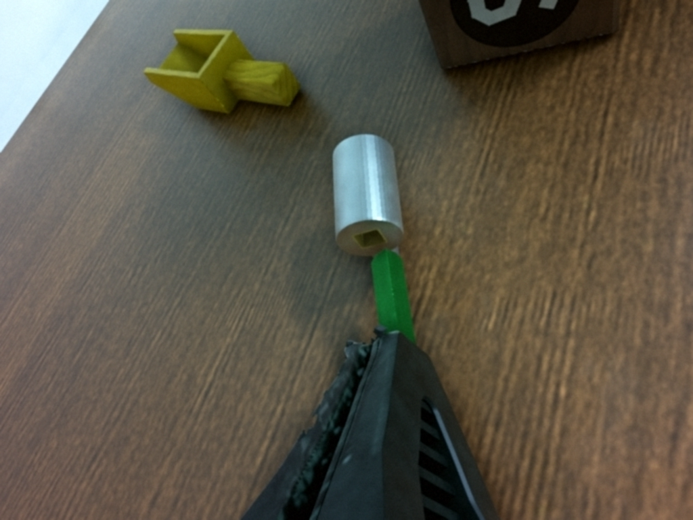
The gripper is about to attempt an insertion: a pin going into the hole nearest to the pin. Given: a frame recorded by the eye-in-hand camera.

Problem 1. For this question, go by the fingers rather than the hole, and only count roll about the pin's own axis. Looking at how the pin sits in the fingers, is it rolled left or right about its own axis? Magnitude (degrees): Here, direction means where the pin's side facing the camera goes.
12° left
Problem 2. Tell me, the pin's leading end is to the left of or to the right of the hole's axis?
Right
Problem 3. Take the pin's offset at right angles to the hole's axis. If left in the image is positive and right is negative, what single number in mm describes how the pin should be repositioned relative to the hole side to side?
+3.8 mm
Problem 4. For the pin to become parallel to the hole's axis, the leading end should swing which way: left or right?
Right
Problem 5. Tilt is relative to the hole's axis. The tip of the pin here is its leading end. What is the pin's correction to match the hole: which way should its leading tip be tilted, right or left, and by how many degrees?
Right, 2 degrees
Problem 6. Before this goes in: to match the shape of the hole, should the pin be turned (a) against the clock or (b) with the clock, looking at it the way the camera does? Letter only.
b
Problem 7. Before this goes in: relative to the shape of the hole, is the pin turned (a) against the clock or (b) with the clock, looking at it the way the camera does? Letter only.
a
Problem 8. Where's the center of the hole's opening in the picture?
(369,238)
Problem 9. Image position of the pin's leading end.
(385,253)
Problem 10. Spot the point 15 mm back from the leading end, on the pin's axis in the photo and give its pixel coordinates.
(392,305)
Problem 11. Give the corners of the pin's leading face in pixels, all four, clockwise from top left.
(371,254), (384,246), (399,251), (386,259)
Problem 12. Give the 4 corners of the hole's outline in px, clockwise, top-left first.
(353,235), (377,229), (385,241), (362,247)
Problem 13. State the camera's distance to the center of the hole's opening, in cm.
12.8 cm
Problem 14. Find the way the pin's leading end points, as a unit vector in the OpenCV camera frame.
[-0.08, -0.86, 0.50]
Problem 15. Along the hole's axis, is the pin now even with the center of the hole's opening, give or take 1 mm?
No
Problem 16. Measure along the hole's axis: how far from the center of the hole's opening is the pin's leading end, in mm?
5.0 mm
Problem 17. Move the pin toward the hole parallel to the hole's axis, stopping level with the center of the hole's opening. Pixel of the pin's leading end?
(383,237)
